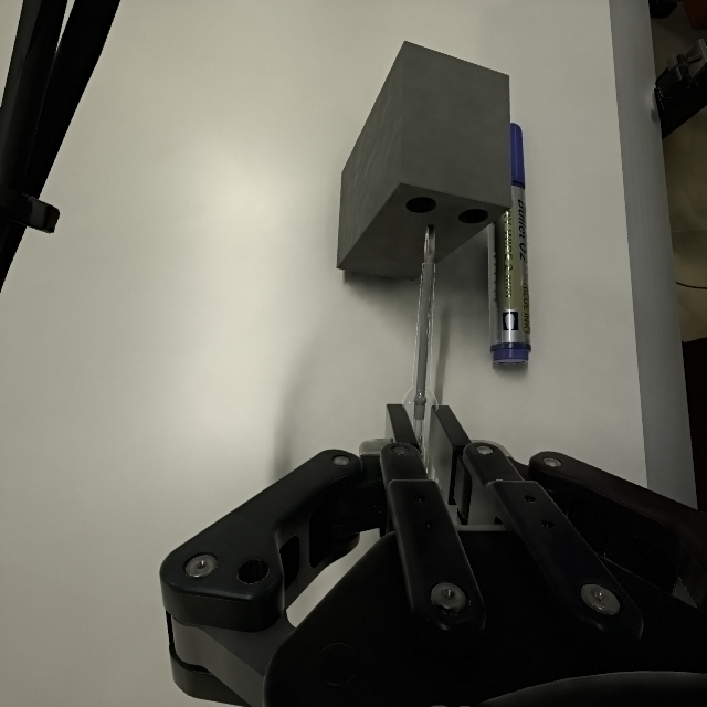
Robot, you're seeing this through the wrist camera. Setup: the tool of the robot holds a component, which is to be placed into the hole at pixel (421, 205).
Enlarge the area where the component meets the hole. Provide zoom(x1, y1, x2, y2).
zoom(350, 180, 500, 330)
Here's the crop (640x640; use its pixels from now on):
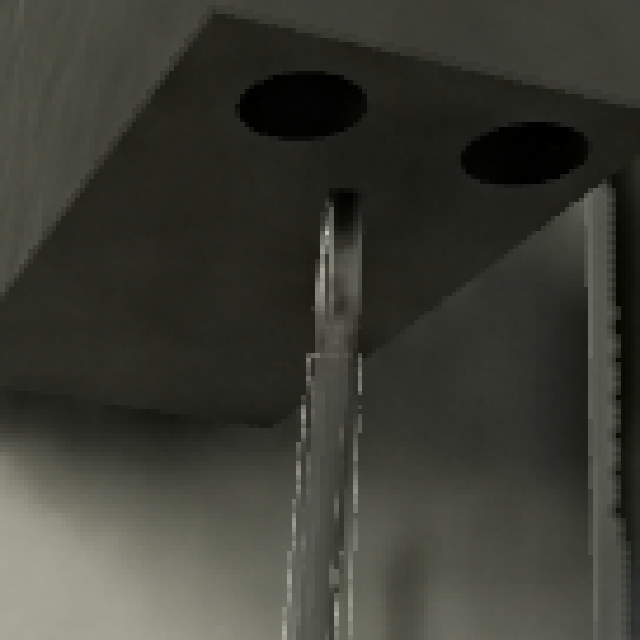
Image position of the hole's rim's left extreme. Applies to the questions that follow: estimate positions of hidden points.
(236, 109)
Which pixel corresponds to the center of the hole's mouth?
(302, 107)
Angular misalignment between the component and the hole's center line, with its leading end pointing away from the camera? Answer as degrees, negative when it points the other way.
-20
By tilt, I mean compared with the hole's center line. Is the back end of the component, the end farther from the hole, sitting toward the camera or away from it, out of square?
Away from it
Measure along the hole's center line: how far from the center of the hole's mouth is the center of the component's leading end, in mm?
4.1 mm
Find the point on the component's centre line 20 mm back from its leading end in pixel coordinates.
(330, 428)
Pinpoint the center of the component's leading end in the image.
(345, 190)
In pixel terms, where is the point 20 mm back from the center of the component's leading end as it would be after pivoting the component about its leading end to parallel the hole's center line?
(341, 413)
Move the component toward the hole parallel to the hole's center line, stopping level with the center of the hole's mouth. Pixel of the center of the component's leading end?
(345, 146)
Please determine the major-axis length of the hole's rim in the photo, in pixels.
132
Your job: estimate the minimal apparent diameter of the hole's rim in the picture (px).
68
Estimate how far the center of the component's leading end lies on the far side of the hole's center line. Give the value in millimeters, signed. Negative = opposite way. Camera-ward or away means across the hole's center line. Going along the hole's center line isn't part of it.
+6.7
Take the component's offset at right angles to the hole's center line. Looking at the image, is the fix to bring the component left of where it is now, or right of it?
The fix is to bring it left.
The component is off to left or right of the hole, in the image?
Right
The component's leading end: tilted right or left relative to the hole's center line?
right
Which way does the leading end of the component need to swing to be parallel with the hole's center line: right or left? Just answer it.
left
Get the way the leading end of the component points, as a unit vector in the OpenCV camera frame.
[0.03, -0.98, -0.17]
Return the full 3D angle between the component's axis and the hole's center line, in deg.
20
